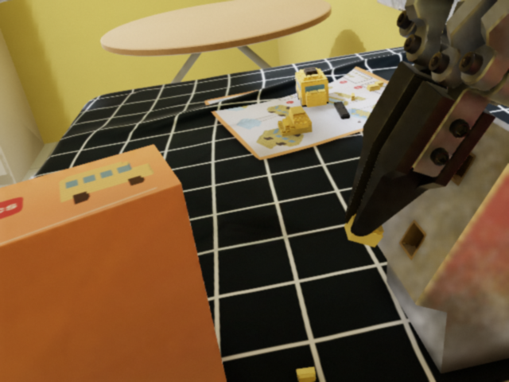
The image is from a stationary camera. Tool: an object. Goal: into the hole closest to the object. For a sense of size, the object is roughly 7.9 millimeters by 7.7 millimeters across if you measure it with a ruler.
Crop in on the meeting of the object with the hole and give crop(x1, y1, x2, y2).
crop(320, 190, 450, 320)
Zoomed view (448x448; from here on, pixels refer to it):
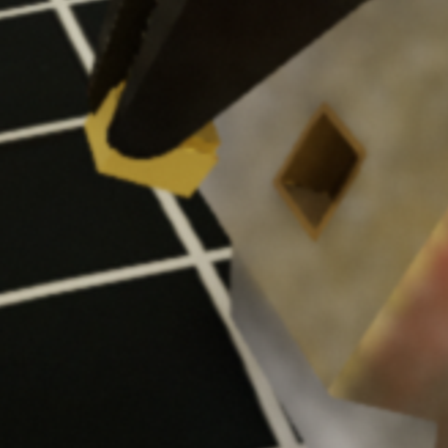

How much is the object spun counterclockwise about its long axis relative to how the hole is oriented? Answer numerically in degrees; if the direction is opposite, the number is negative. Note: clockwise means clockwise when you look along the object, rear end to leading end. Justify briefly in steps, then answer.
Across its leading end, its midline runs from [179, 173] to [217, 124]
Matched to the hole, that would run from [181, 177] to [215, 120]
So it's rolled about 11° clockwise
So: -11

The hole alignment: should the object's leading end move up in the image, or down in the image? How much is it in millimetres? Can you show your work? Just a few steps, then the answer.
Leading end at [198, 149], hole at [318, 169]
Gap along the axis ≈ 16.4 mm
Pushed straight in, it lands at [320, 184]
Its miss has a component of 13.4 px down in the image
Scale that way ≈ 8.81 px/mm
Offset = 13.4 / 8.81 = 1.5 mm
So: up, 1.5 mm
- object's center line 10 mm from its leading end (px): [121, 126]
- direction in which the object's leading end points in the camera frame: [0.92, 0.27, 0.28]
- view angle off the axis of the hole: 54°
